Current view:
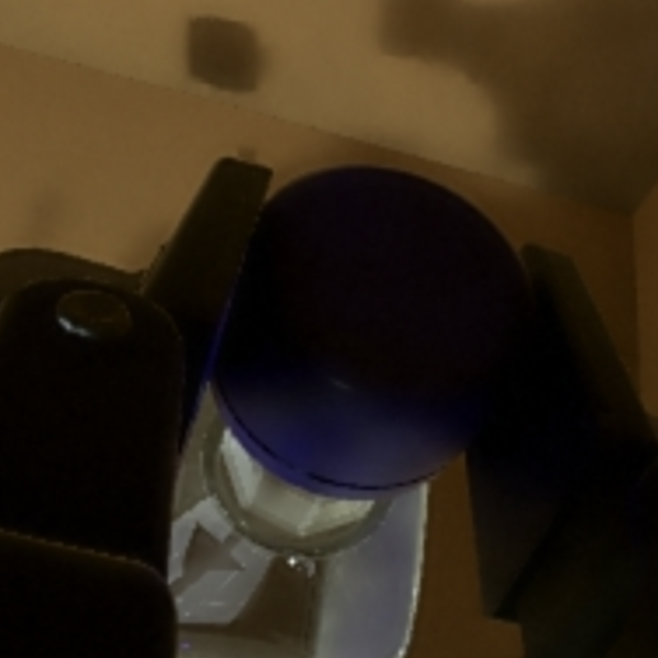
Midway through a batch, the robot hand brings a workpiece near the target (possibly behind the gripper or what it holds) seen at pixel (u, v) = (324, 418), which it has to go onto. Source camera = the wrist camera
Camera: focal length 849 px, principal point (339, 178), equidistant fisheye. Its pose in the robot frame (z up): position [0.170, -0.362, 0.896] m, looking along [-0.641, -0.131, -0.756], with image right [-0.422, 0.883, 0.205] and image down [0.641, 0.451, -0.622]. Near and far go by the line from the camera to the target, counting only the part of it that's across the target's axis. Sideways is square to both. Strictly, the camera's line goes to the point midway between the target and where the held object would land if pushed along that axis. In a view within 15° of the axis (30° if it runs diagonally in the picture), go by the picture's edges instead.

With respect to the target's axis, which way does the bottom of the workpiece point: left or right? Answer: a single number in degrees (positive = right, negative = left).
-1

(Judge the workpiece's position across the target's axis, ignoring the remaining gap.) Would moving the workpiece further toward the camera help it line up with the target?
No

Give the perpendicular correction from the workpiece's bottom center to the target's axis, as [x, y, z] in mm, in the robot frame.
[-5.6, -0.1, 0.0]

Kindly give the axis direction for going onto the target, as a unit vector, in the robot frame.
[0.00, 0.00, -1.00]

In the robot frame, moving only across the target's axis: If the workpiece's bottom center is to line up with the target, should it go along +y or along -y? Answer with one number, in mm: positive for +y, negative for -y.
-0.1

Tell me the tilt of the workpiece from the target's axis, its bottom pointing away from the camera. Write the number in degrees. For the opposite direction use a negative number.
-5

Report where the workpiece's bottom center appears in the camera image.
(345, 372)

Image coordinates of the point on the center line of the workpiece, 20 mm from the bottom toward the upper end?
(401, 265)

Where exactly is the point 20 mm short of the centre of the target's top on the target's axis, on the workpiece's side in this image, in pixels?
(355, 353)

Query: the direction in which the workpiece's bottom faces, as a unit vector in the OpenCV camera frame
[-0.26, 0.67, 0.70]

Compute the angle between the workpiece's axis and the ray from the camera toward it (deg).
34 degrees

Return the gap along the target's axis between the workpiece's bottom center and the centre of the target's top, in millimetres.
24.8 mm

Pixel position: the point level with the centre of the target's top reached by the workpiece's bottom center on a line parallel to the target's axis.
(306, 450)
